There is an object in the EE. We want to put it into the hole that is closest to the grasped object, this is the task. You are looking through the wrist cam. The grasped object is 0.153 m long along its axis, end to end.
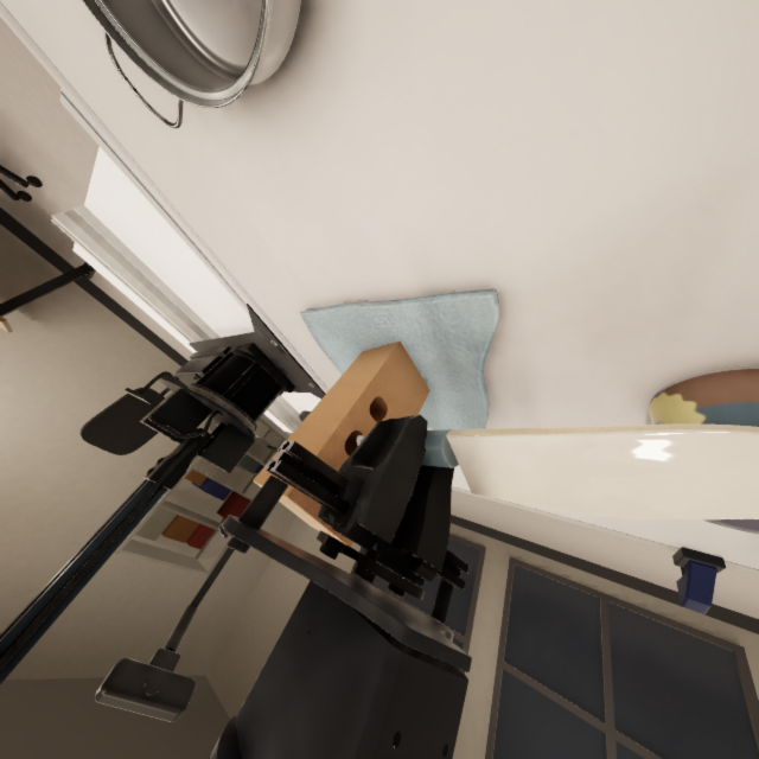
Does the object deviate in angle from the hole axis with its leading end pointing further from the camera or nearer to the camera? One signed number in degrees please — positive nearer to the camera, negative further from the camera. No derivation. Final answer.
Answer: -8.7
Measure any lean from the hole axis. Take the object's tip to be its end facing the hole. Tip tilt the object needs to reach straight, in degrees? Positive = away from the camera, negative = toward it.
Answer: -8.7°
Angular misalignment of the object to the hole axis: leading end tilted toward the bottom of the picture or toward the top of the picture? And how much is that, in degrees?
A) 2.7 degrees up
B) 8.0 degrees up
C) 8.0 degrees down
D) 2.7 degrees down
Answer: D
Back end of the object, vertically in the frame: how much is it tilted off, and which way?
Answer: 2.7°, up
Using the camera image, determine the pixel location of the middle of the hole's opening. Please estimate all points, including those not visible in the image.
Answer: (356, 444)
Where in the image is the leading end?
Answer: (358, 445)
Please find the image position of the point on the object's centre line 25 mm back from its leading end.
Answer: (384, 445)
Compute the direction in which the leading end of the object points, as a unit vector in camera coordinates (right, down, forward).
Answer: [-0.61, 0.19, 0.77]
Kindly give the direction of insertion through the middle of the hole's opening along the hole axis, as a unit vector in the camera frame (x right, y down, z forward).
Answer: [-0.71, 0.10, 0.69]
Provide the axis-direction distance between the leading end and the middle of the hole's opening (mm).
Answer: 2.1
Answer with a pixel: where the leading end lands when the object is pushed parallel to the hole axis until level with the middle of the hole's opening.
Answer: (356, 444)
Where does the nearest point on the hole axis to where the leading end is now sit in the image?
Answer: (358, 445)
